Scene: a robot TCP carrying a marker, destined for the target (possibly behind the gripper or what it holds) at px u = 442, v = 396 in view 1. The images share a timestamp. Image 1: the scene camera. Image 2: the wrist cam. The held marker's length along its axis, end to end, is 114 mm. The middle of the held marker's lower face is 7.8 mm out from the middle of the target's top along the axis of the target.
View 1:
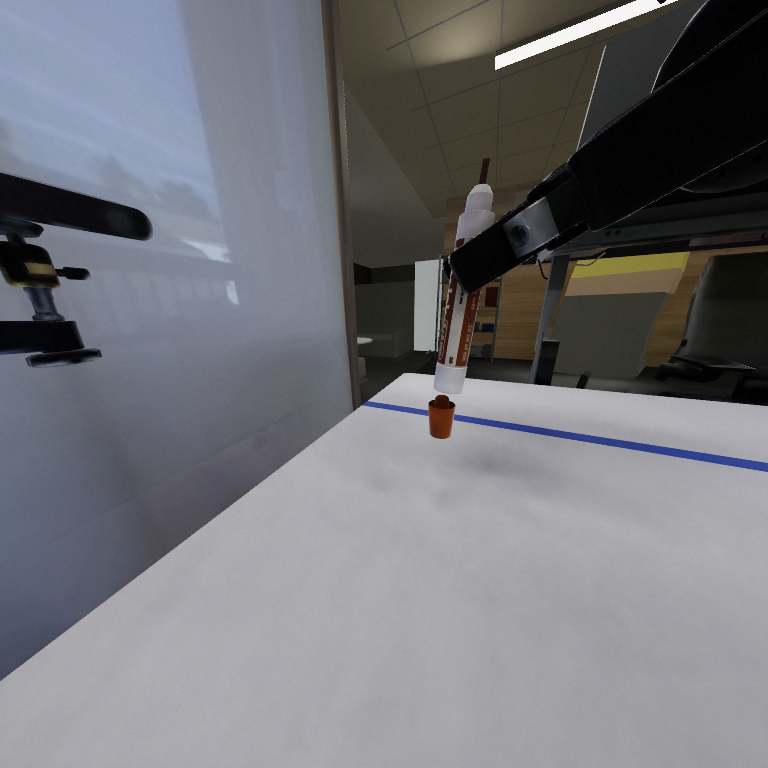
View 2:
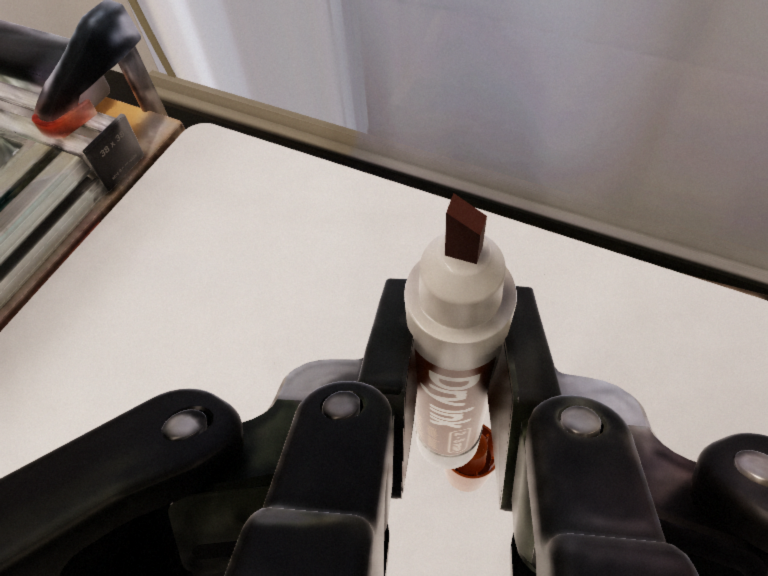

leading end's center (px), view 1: (447, 389)
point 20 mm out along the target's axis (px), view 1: (444, 367)
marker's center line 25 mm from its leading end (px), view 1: (454, 349)
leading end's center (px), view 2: (447, 437)
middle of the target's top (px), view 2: (472, 443)
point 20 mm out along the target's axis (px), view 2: (478, 419)
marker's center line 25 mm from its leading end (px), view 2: (449, 413)
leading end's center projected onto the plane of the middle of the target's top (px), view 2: (446, 446)
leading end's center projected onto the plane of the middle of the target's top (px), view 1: (446, 400)
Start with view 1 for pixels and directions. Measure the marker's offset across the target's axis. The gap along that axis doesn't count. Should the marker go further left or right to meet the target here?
left
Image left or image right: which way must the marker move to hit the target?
Image left
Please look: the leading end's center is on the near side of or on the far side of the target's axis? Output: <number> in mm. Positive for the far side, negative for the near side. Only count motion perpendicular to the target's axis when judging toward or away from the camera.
-7.3
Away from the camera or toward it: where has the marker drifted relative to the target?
Toward it
